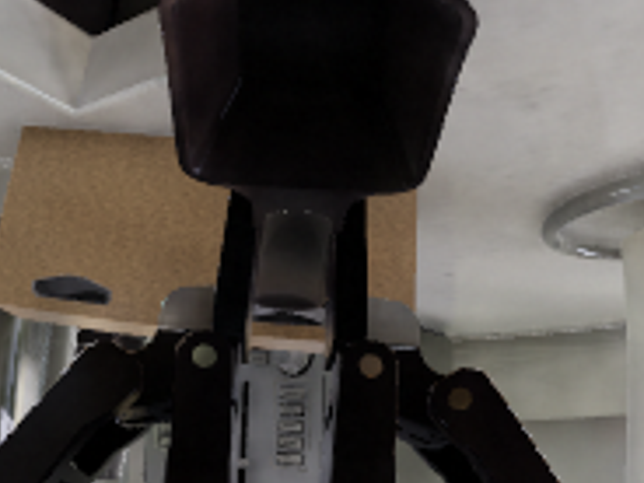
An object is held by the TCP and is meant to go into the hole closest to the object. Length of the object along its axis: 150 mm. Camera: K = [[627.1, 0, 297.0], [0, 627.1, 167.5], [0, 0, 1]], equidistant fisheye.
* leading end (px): (284, 307)
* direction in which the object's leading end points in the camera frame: [-0.04, 0.50, 0.87]
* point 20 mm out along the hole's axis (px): (288, 300)

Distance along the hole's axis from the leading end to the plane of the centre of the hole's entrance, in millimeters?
Unclear when looking along the axis: probably 0 to 15 mm. A side view would help.
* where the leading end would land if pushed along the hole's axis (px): (283, 310)
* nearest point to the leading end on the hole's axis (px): (287, 308)

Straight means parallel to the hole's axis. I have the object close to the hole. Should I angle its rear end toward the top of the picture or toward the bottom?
Bottom

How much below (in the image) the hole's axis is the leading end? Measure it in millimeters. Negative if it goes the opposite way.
-0.2
